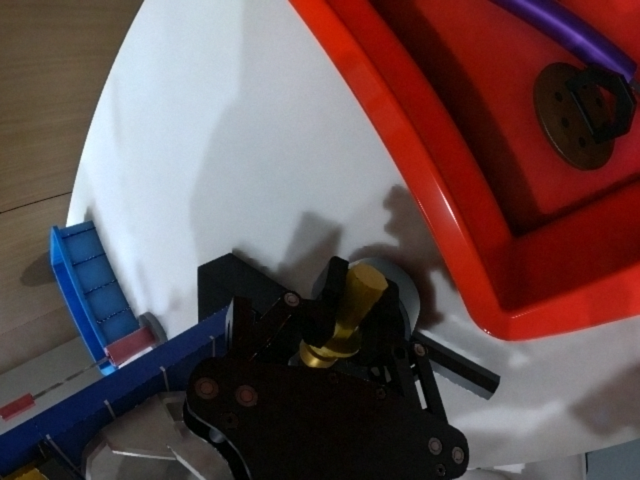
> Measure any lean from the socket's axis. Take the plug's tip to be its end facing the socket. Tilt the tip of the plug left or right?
Right
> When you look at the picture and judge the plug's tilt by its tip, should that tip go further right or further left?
The tip should go further right.
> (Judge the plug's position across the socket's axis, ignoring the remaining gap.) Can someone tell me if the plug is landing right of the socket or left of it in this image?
It's landing left of it.
